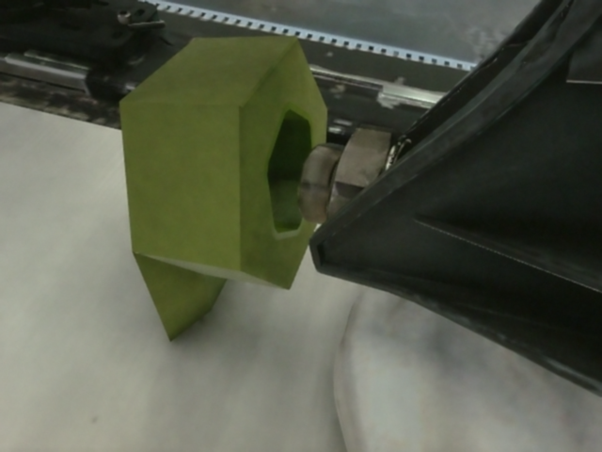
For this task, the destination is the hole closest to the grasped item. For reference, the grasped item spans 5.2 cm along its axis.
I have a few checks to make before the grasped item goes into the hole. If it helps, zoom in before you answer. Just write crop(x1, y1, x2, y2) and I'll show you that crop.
crop(180, 40, 400, 260)
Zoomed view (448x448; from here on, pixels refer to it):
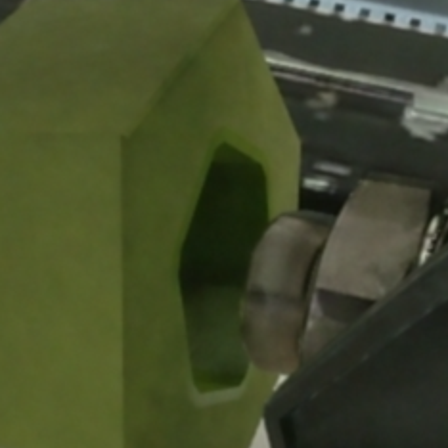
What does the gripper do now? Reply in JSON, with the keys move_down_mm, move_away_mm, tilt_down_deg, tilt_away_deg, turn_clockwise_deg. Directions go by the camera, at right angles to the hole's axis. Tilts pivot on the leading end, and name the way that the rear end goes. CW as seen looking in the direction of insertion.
{"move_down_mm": -1.7, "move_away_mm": 4.0, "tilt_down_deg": -7, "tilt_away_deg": 5, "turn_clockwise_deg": 0}
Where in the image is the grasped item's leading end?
[273, 287]
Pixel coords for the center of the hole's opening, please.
[232, 273]
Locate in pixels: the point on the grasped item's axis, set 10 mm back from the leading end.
[328, 299]
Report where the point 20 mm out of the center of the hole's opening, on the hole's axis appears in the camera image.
[344, 283]
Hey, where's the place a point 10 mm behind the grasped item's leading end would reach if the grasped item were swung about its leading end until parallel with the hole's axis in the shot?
[331, 292]
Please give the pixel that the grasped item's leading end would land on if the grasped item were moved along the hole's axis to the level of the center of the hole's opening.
[223, 282]
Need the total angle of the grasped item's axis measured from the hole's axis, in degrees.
9
